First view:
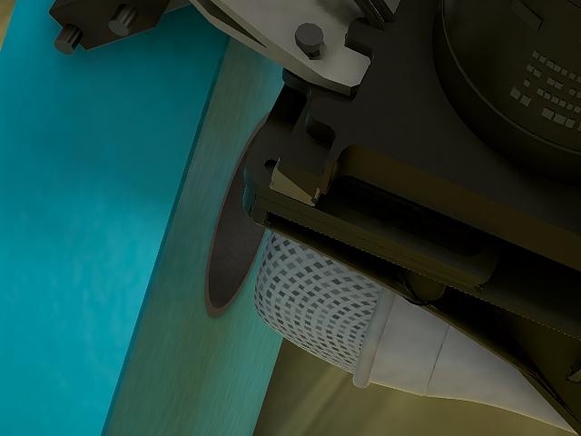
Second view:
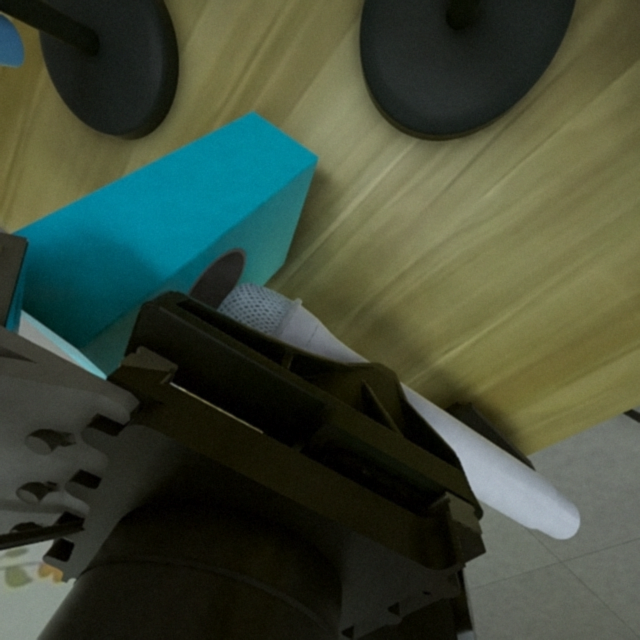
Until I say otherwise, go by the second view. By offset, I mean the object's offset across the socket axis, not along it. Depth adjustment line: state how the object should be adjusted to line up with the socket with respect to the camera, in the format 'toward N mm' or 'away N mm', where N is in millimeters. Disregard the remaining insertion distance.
toward 2.0 mm

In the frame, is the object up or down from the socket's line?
It's down from the line in the frame.

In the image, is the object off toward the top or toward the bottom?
Bottom

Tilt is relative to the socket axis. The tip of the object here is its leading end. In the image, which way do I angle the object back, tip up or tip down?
Tip up

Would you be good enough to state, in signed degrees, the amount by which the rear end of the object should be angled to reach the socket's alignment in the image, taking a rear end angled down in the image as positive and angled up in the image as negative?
+3°

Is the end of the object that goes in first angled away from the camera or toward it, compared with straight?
toward
